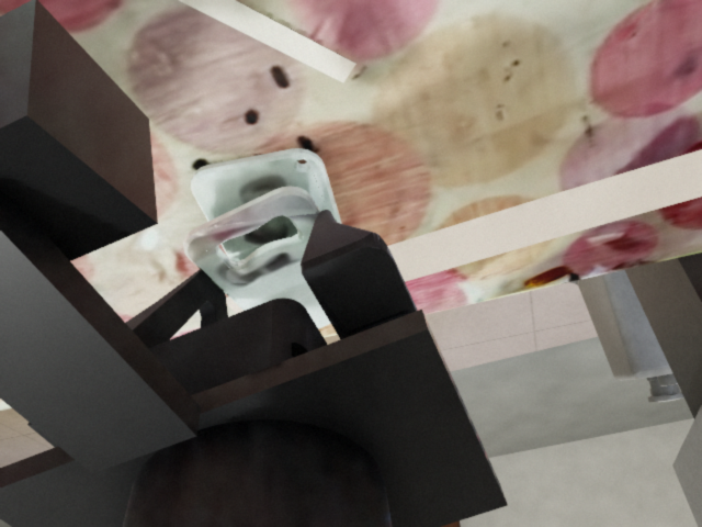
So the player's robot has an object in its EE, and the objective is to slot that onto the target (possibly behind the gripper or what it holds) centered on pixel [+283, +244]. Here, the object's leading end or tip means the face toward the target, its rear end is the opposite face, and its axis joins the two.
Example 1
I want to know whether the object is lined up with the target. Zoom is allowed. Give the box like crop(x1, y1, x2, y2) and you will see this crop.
crop(120, 50, 460, 390)
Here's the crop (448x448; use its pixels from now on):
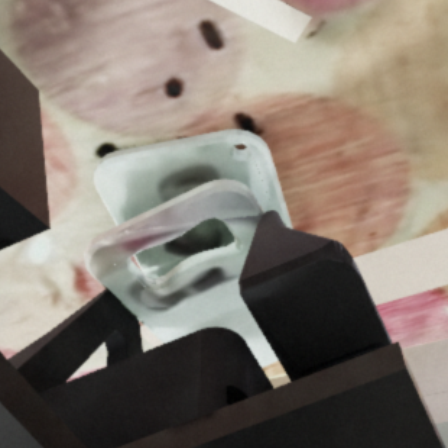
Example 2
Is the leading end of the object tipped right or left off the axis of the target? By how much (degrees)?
Left, 12 degrees
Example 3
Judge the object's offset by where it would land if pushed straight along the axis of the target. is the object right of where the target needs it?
yes
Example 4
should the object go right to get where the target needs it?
no
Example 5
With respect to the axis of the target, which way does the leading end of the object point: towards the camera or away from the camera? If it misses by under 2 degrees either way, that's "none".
none
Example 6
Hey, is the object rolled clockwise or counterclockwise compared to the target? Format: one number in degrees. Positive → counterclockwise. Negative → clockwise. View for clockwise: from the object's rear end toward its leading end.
9
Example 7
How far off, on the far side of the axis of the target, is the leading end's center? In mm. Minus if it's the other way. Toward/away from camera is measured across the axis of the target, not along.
5.9
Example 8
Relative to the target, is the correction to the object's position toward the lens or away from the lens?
Toward the lens
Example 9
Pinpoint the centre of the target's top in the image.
[215, 256]
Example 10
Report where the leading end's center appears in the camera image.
[221, 290]
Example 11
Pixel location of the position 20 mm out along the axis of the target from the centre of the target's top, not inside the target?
[213, 308]
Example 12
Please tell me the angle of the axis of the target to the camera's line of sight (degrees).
49 degrees
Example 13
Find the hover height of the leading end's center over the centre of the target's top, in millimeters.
8.4 mm
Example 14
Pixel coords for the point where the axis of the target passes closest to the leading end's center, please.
[214, 277]
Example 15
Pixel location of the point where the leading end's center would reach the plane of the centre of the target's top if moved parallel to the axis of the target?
[221, 269]
